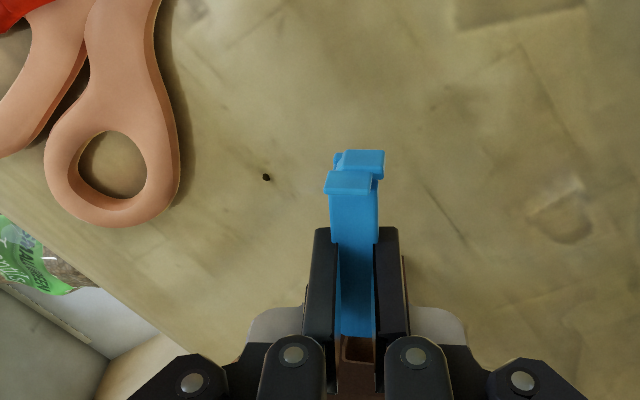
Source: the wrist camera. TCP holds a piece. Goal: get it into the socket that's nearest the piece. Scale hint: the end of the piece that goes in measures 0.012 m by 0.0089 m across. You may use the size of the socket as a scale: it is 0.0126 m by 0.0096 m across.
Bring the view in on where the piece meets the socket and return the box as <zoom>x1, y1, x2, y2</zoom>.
<zoom>240, 190, 450, 400</zoom>
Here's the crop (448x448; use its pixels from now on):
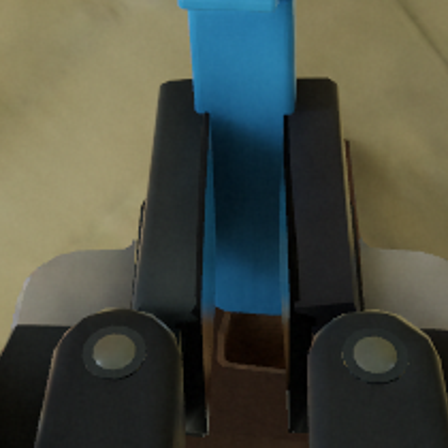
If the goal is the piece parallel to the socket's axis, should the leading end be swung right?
No
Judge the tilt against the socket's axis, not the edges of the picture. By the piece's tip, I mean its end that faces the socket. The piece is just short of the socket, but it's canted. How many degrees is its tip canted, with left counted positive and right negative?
-11°
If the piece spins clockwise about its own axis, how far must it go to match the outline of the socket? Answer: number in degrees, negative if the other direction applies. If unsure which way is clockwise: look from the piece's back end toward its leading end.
-6
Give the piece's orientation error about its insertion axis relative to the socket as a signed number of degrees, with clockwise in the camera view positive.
6°
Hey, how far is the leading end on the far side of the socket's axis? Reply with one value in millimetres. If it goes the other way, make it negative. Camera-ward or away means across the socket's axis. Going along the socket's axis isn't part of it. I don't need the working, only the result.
1.1
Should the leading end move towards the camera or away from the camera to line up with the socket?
Towards
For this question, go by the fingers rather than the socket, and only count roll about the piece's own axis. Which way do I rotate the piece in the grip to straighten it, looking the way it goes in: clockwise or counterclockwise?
counterclockwise
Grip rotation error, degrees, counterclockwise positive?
-5°
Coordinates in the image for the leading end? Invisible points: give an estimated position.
(255, 291)
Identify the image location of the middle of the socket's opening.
(268, 339)
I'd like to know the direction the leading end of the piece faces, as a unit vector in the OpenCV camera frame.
[0.07, 0.81, 0.58]
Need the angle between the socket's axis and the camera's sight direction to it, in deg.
39
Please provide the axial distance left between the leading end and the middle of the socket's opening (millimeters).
8.0
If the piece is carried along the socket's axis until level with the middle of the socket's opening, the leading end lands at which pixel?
(246, 326)
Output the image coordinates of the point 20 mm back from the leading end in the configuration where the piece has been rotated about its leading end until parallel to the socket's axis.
(280, 190)
